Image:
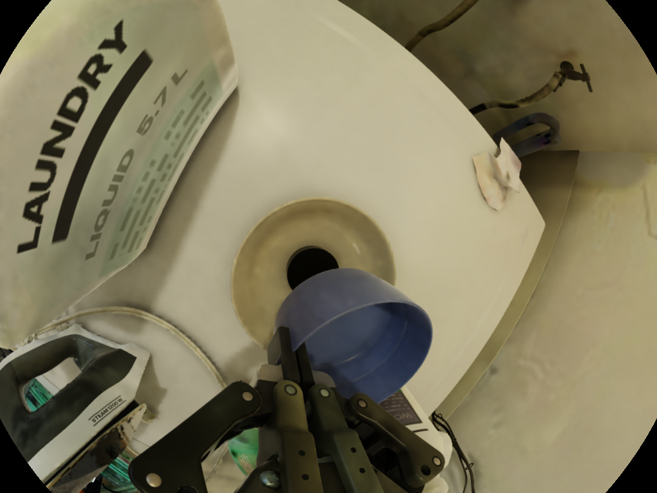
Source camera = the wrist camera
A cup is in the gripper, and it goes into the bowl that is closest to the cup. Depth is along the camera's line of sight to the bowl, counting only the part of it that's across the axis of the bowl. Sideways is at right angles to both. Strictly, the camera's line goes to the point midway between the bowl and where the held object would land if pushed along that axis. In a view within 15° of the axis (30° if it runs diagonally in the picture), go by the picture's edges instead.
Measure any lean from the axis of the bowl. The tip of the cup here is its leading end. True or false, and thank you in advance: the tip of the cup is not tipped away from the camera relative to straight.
True

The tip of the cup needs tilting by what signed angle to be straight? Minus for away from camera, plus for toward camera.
-12°

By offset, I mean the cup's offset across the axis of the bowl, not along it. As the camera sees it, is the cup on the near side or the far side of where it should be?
the far side

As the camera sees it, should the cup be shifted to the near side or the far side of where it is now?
the near side
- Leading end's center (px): [335, 321]
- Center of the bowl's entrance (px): [318, 288]
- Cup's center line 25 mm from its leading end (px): [347, 342]
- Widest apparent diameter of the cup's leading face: 120 px
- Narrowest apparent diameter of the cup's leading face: 89 px
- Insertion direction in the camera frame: [-0.24, -0.18, 0.95]
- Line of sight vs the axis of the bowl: 23 deg
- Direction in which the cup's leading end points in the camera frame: [-0.33, -0.35, 0.88]
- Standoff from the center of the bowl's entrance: 17.6 mm
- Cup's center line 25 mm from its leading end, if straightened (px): [344, 338]
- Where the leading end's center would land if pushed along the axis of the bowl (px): [329, 312]
